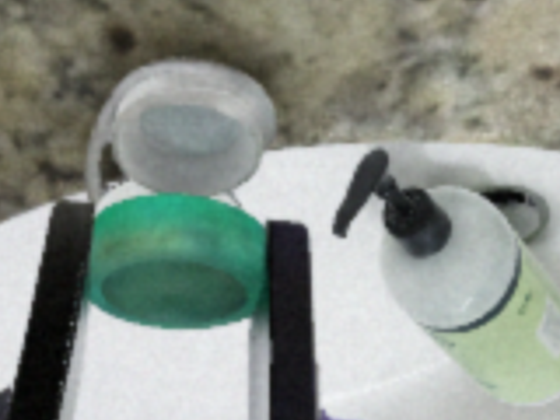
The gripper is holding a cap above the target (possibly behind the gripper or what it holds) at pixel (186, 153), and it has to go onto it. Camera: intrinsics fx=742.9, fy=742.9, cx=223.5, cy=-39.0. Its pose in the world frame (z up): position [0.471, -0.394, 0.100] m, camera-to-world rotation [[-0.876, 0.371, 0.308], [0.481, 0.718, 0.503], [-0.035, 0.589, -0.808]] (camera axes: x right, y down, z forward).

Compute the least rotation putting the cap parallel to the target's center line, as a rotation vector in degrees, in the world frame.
[6, -3, 0]

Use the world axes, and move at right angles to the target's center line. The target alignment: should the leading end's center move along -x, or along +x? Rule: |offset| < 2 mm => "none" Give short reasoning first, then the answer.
Move right ≈ 0.0 mm, along [-0.83, 0.56, 0.00]
Move to the far side ≈ -7.3 mm, along [0.56, 0.83, 0.00]
x: 0.0 × -0.83 + -7.3 × 0.56 = -4.1 mm
So: -x

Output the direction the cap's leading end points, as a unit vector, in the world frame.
[-0.05, -0.10, -0.99]

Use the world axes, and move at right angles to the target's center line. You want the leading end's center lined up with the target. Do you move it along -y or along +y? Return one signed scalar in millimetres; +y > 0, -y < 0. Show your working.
Move right ≈ 0.0 mm, along [-0.83, 0.56, 0.00]
Move to the far side ≈ -7.3 mm, along [0.56, 0.83, 0.00]
y: 0.0 × 0.56 + -7.3 × 0.83 = -6.1 mm
So: -6.1

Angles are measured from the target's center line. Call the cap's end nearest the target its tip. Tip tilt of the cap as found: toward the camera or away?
As found, the tip is tilted 7° toward the camera.

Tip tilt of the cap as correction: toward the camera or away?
As correction, the tip should be tilted 7° away from the camera.

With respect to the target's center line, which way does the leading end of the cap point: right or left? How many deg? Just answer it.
1° left

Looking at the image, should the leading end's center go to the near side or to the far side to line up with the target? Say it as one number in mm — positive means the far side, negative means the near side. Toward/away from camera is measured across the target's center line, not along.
-7.3

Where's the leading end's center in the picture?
[178, 239]

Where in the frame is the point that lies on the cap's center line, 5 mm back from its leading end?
[176, 269]

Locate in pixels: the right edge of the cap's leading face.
[269, 246]

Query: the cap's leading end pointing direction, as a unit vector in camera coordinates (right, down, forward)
[0.03, -0.68, 0.73]

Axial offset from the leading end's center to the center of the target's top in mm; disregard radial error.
12.4 mm

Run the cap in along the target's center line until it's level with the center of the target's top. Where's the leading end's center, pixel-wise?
[184, 179]

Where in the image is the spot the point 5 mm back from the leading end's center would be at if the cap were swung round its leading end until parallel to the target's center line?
[176, 267]
